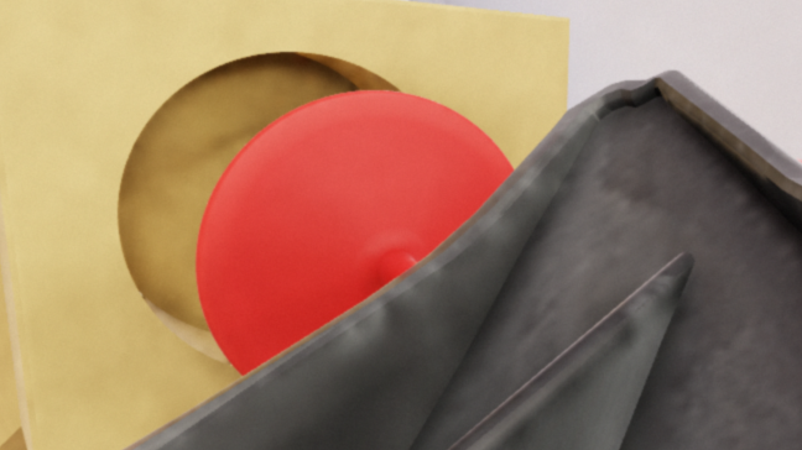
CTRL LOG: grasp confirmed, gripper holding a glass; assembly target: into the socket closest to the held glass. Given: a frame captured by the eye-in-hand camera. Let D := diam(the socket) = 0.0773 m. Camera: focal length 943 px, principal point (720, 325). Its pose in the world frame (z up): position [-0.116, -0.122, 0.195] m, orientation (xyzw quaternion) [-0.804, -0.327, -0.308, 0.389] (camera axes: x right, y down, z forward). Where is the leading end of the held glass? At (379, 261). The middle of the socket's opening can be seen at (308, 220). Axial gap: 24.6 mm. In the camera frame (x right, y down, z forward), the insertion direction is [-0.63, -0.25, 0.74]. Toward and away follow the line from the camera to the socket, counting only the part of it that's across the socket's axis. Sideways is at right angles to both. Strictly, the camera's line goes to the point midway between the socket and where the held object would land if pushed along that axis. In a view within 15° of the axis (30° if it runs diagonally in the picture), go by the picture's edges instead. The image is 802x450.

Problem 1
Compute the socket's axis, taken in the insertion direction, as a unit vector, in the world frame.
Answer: [-0.39, 0.55, -0.74]
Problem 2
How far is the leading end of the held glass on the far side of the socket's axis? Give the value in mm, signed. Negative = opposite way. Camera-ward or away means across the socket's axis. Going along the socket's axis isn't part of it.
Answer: 10
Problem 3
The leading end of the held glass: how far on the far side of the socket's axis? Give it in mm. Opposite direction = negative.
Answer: 10
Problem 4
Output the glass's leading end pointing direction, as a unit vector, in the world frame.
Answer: [-0.41, 0.54, -0.74]
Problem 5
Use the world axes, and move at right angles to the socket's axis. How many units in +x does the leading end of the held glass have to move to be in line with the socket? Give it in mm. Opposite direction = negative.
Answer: -8
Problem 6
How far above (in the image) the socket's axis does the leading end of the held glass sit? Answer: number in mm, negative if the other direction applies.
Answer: 0
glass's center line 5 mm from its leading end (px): (388, 265)
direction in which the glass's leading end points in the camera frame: [-0.64, -0.26, 0.72]
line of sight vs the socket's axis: 19°
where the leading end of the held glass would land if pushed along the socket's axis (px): (343, 241)
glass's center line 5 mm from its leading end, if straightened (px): (388, 265)
